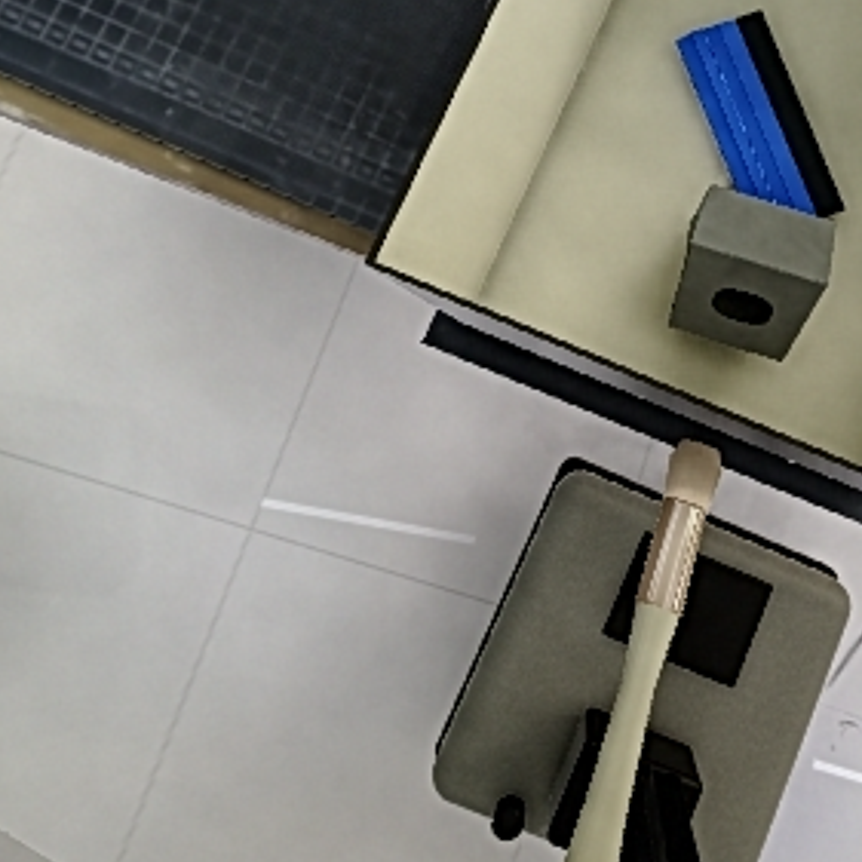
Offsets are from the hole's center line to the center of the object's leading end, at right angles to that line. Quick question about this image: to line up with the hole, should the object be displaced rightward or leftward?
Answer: It should be displaced rightward.

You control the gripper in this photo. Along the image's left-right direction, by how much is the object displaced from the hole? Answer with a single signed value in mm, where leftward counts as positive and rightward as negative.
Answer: +2 mm

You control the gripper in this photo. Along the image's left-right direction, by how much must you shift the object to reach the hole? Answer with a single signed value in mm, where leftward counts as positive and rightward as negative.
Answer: -2 mm

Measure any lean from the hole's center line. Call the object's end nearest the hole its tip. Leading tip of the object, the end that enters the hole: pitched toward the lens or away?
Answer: Away
